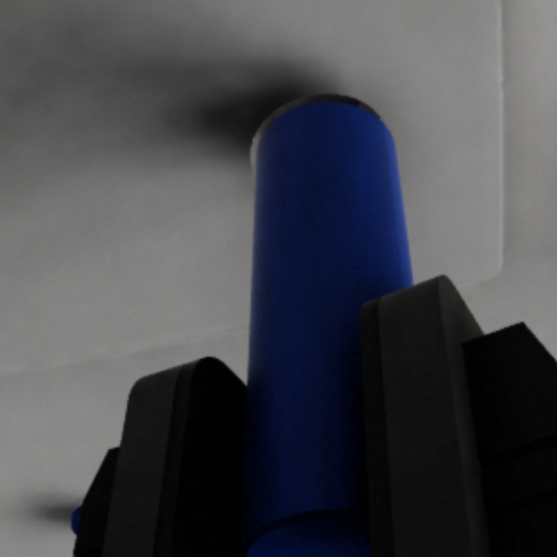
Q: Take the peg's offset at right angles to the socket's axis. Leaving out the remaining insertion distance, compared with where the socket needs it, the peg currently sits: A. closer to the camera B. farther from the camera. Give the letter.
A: A
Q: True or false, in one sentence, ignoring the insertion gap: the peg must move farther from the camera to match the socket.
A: True, it must move farther from the camera.
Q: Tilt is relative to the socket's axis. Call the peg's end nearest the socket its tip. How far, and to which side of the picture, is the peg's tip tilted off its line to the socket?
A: 7° to the right
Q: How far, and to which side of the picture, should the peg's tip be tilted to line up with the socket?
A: 7° to the left
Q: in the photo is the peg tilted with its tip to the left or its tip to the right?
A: right
